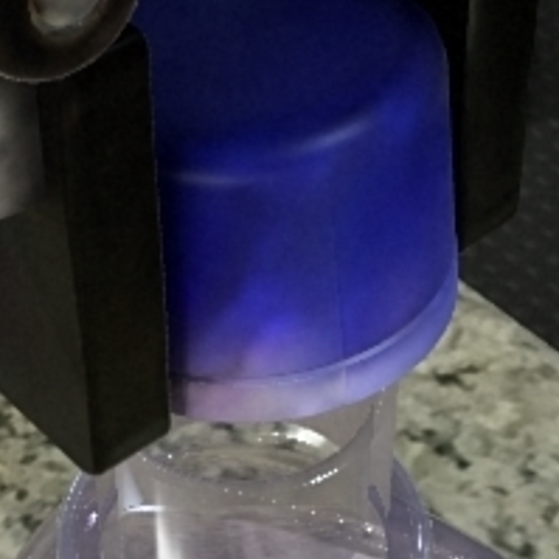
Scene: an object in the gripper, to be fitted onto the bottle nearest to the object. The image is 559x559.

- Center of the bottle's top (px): (240, 378)
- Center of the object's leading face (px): (261, 291)
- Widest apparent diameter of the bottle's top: 312 px
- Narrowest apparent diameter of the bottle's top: 225 px
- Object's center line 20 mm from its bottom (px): (237, 80)
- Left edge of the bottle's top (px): (84, 378)
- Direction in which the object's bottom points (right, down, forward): [0.15, 0.78, 0.61]
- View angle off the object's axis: 50.6°
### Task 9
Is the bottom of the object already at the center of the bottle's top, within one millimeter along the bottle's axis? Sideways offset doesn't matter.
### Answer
No
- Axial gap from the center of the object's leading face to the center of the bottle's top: 7.3 mm
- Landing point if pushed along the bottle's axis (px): (261, 356)
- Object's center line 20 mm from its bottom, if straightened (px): (260, 90)
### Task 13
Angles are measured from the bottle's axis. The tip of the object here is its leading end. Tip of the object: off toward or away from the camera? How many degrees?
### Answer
Toward, 4.0°
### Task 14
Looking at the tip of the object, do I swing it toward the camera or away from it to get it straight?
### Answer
Away
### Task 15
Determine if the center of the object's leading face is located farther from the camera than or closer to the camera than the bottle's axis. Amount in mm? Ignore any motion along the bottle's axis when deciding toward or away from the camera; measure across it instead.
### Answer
Farther, 2.5 mm
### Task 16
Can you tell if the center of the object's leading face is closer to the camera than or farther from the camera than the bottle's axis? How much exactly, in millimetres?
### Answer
Farther, 2.5 mm
